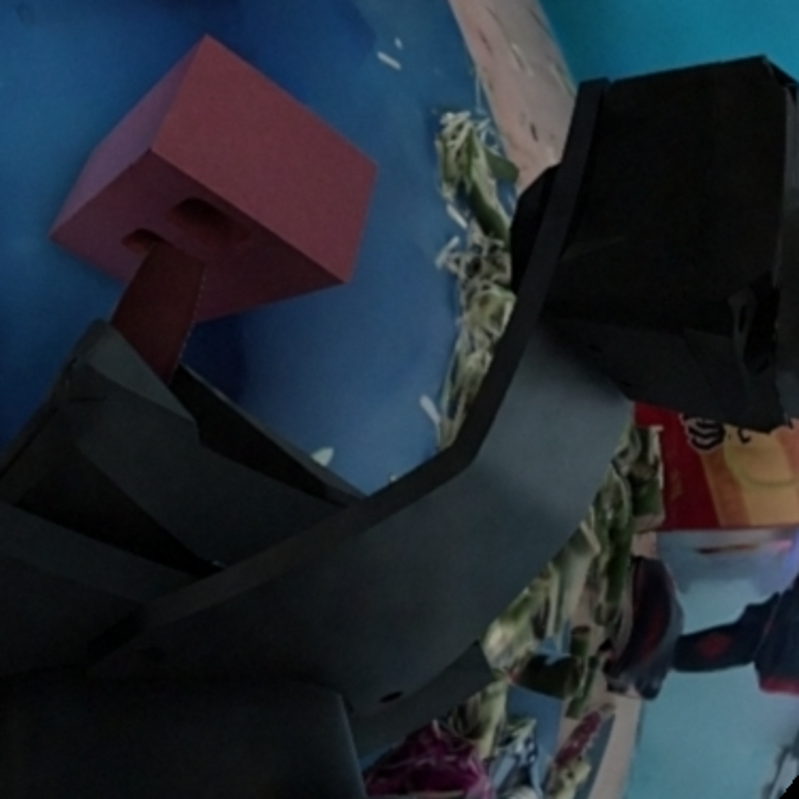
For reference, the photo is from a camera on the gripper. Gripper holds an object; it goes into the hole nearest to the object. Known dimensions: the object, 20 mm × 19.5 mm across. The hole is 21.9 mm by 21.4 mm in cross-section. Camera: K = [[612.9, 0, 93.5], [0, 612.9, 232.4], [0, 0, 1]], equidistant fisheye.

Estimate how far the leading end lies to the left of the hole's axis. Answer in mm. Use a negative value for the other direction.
4
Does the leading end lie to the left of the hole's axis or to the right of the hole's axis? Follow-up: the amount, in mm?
Left, 4 mm
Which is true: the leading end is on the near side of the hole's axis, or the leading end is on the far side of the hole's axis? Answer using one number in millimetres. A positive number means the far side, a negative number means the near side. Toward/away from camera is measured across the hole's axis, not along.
-2
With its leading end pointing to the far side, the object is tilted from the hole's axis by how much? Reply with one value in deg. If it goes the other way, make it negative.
-1
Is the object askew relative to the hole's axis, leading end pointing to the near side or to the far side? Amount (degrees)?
Near side, 1 degree
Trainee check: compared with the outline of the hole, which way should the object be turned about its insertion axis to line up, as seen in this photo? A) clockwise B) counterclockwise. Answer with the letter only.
A
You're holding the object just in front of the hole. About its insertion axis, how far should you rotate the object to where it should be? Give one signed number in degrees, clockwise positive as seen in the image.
+14°
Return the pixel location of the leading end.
[175, 260]
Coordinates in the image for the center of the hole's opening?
[206, 225]
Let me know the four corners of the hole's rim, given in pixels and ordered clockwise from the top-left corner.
[159, 215], [194, 193], [257, 235], [217, 252]
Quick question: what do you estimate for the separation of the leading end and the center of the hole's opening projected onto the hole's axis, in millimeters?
15 mm
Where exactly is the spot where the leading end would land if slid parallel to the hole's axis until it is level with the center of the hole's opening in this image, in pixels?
[194, 216]
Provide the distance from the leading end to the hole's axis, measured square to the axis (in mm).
4 mm
